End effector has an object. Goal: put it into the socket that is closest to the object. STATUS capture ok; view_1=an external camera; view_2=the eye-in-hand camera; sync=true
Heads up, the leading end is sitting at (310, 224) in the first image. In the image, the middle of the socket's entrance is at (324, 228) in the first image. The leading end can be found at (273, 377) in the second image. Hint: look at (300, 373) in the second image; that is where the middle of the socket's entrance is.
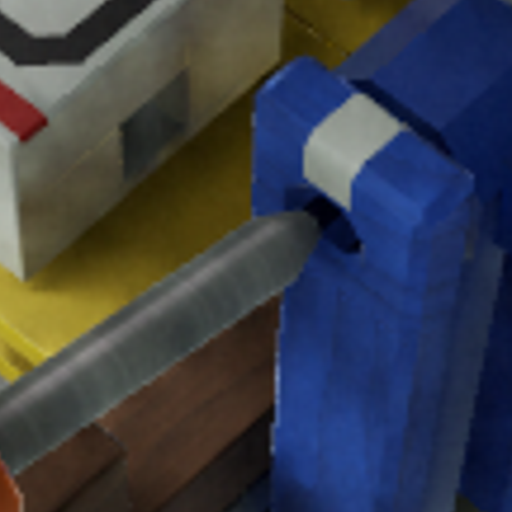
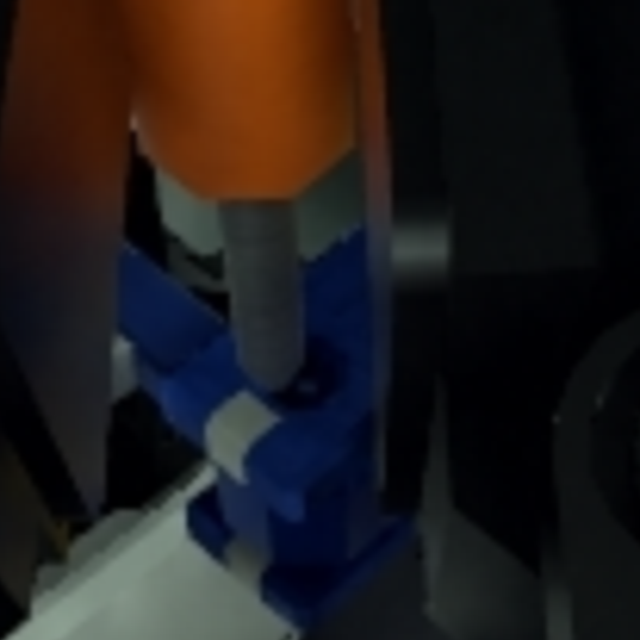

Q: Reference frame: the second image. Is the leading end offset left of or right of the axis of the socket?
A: left
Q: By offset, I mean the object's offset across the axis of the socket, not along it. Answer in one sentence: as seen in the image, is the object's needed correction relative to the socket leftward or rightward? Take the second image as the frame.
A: Its needed correction is rightward.
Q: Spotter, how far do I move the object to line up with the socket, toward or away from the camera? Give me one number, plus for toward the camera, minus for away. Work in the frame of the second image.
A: -2 mm
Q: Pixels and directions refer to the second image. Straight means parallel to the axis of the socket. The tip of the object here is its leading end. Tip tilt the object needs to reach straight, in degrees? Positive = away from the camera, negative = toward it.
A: -6°
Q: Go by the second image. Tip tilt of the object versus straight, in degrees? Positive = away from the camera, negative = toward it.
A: +6°
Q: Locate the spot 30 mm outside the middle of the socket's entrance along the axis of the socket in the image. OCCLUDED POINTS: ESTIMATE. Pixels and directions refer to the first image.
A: (63, 458)
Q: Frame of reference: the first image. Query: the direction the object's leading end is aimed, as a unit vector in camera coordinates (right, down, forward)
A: [0.77, -0.57, 0.29]
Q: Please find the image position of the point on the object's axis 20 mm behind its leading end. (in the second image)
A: (261, 250)
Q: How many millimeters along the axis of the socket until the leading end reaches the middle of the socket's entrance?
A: 2 mm
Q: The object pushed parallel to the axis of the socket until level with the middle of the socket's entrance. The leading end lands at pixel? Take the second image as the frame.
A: (274, 391)
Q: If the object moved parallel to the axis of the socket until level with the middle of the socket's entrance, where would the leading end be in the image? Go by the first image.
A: (328, 208)
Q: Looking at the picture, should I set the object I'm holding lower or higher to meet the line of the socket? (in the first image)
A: lower
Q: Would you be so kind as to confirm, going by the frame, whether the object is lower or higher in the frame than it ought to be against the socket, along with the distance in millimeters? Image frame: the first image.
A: Higher, 1 mm
